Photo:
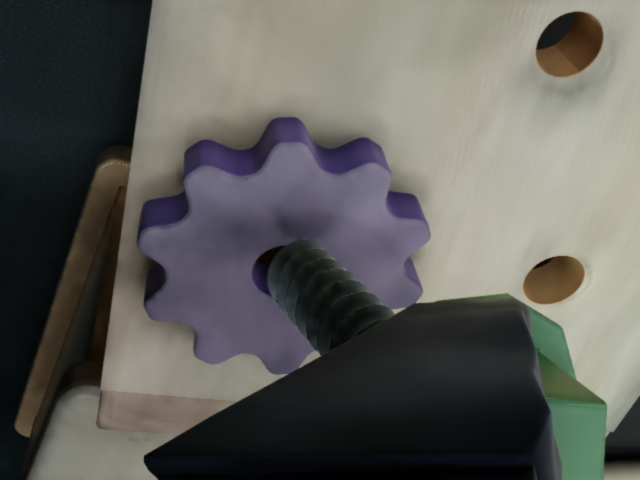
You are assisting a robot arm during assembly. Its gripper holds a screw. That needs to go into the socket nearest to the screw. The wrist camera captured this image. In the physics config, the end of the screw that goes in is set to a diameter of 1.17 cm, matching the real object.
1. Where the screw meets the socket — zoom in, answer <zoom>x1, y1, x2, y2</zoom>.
<zoom>120, 110, 490, 480</zoom>
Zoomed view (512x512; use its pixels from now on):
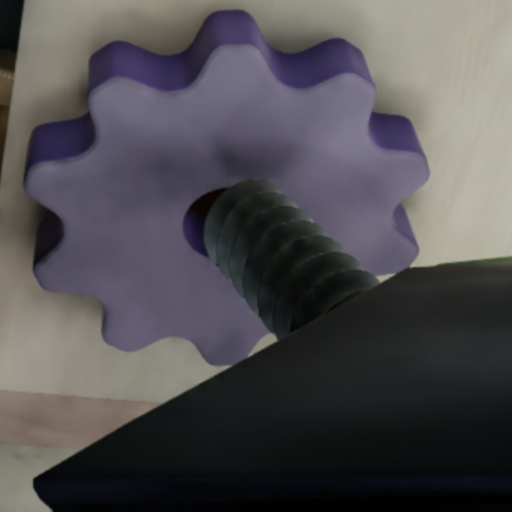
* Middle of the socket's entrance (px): [229, 225]
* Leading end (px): [243, 216]
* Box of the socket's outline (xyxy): [182, 188, 274, 260]
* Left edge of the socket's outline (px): [183, 232]
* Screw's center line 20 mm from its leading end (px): [316, 293]
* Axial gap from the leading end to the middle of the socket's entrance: 7.7 mm
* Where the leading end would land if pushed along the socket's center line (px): [237, 178]

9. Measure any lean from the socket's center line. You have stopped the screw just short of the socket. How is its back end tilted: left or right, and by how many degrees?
Right, 18°

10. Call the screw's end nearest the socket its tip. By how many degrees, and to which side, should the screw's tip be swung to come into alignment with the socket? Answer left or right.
18 degrees, right

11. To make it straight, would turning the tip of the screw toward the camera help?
Yes

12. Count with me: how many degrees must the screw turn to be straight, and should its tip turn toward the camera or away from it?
11 degrees, toward the camera.

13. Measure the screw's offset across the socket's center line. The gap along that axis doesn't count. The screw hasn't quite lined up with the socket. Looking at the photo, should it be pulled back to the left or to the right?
It should be pulled back to the left.

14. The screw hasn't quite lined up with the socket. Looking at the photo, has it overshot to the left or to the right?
It has overshot to the right.

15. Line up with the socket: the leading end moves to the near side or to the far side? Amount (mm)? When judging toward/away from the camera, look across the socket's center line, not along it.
Far side, 7.3 mm
